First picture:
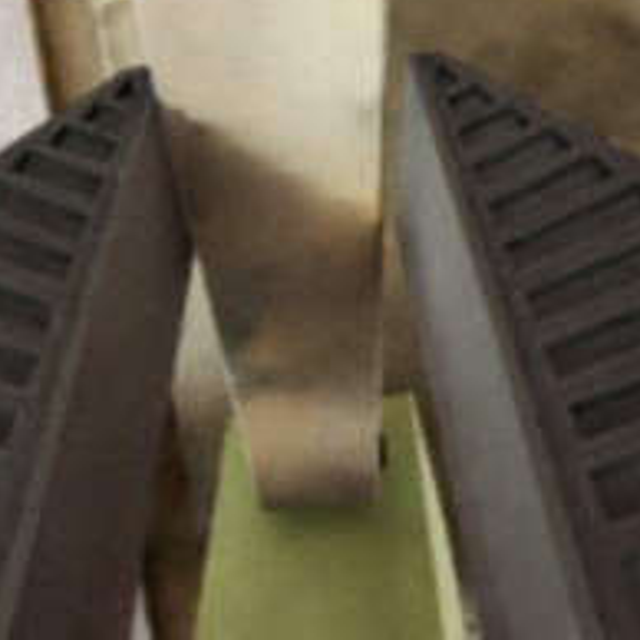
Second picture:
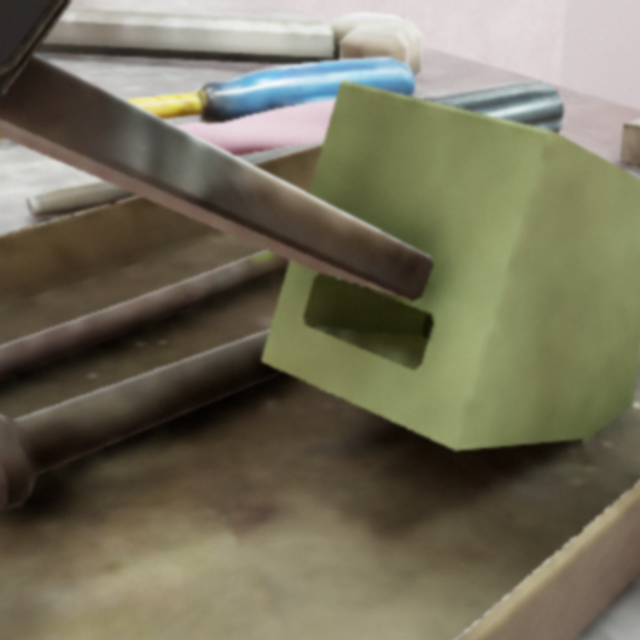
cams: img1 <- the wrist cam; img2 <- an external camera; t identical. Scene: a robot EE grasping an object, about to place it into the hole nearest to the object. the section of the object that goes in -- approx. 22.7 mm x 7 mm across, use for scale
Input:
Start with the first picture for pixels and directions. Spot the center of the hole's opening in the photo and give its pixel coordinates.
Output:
[324, 456]
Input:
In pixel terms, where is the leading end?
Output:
[317, 490]
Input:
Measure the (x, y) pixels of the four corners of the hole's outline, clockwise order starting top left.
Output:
[266, 445], [384, 430], [387, 469], [263, 484]
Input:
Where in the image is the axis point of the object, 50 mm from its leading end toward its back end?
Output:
[299, 313]
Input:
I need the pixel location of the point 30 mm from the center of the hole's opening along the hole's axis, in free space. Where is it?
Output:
[285, 344]
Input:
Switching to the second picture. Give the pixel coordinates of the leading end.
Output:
[378, 267]
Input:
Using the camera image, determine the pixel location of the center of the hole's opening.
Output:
[365, 319]
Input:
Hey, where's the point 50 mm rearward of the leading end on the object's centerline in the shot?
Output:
[64, 121]
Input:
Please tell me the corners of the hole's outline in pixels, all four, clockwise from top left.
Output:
[316, 270], [436, 315], [418, 372], [301, 323]
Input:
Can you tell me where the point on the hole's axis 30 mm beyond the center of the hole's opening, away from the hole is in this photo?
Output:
[216, 302]
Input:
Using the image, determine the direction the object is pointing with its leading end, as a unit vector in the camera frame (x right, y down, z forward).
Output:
[0.56, 0.27, 0.78]
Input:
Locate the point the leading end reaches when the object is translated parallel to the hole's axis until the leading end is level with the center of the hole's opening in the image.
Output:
[385, 268]
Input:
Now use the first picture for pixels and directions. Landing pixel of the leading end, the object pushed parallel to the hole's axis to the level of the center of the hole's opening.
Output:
[319, 496]
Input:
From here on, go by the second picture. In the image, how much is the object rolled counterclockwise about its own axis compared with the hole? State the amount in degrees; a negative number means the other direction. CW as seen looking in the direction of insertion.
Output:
+3
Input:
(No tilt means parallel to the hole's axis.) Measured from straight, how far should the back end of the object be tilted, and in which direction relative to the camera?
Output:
9°, toward the camera
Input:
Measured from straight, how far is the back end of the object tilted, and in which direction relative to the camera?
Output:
9°, away from the camera
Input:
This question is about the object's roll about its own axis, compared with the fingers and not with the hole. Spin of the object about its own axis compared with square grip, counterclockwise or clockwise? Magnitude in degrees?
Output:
counterclockwise, 1°
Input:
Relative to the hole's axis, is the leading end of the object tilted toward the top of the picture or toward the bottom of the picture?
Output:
down
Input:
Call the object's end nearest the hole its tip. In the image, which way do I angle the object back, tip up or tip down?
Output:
Tip up
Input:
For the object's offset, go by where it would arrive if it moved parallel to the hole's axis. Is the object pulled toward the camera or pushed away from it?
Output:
pulled
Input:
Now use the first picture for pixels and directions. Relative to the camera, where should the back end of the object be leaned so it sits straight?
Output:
Away from the camera
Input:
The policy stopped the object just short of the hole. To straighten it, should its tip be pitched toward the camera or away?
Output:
Its tip should be pitched toward the camera.
